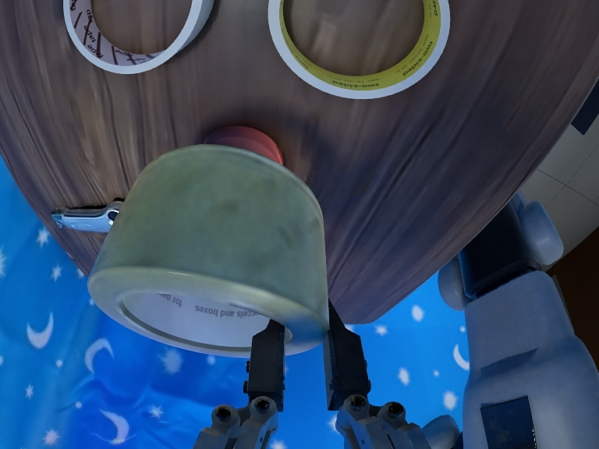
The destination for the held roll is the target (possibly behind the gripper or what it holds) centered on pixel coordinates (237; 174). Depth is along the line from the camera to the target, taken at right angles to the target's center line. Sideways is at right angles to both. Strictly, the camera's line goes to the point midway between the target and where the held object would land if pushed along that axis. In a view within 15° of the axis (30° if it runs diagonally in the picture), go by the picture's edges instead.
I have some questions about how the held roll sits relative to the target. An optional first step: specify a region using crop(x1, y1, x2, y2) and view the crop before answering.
crop(90, 30, 420, 360)
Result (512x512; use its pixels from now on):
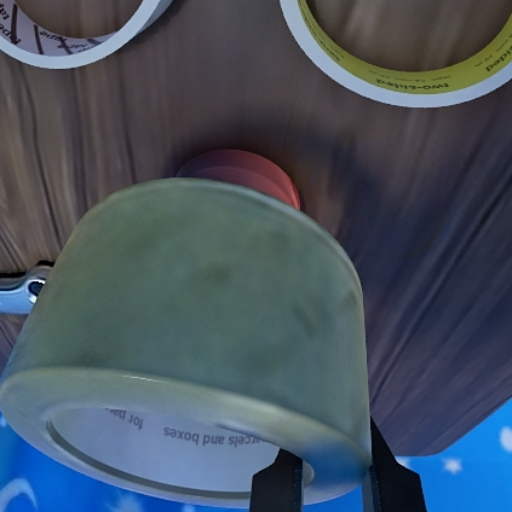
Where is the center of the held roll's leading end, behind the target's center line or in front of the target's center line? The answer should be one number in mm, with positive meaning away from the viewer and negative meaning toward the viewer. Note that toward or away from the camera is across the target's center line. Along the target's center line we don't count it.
-12.4
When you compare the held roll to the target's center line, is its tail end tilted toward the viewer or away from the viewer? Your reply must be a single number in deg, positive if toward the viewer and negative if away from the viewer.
2
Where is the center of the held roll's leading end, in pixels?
[209, 303]
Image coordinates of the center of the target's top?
[229, 223]
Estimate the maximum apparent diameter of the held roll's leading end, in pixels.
299 px
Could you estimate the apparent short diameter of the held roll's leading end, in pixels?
197 px
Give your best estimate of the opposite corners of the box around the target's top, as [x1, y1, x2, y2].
[163, 166, 297, 269]
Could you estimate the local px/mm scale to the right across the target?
2.0
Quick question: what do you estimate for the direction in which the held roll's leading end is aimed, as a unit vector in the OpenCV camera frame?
[0.01, -0.77, 0.64]
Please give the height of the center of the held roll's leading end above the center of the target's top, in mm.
58.8 mm
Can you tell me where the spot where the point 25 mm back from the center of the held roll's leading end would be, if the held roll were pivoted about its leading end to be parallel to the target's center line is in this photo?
[196, 360]
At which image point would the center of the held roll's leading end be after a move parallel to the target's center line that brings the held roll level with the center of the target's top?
[234, 205]
